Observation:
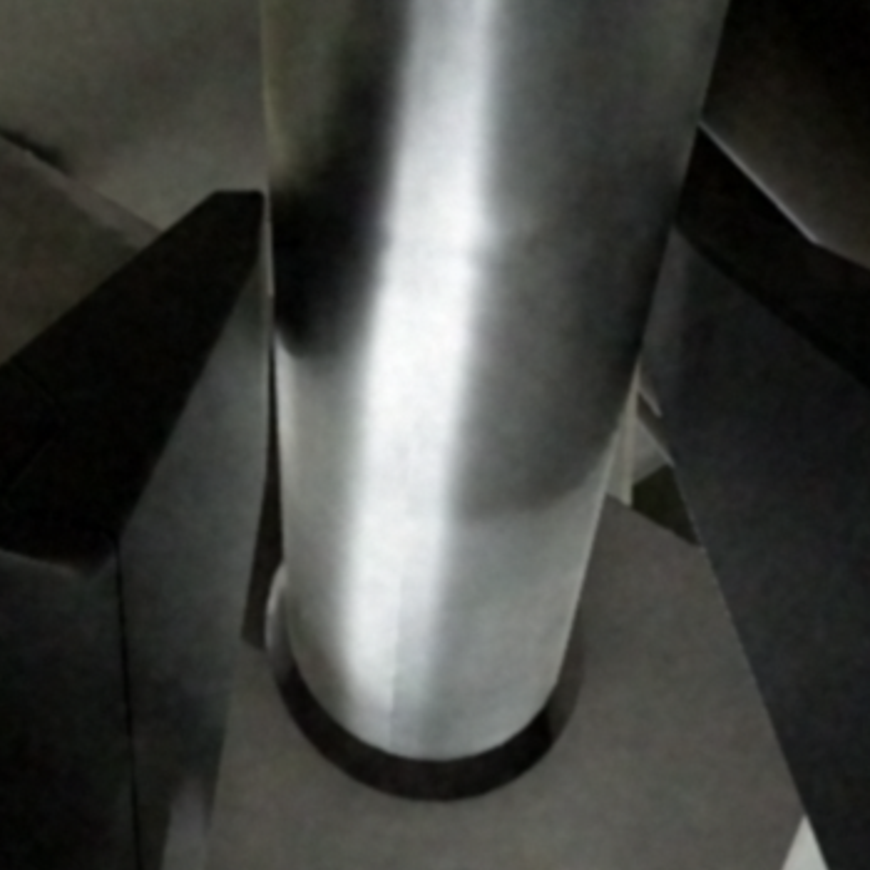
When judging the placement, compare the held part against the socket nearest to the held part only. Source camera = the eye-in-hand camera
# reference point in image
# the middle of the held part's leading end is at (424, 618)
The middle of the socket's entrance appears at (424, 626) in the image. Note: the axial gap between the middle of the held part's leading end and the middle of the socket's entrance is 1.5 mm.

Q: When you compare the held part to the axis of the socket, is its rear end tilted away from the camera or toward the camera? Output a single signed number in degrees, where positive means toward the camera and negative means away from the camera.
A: -3.2

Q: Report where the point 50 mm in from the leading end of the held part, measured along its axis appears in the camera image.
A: (453, 326)

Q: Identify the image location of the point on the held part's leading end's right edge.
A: (564, 642)

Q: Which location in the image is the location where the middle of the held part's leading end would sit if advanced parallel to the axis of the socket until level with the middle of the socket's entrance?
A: (423, 624)

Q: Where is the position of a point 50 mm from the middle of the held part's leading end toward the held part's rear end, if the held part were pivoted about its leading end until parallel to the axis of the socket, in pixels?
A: (451, 357)

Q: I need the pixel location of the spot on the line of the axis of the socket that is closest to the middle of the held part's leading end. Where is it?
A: (425, 621)

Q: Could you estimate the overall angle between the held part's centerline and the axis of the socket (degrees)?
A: 3.2°
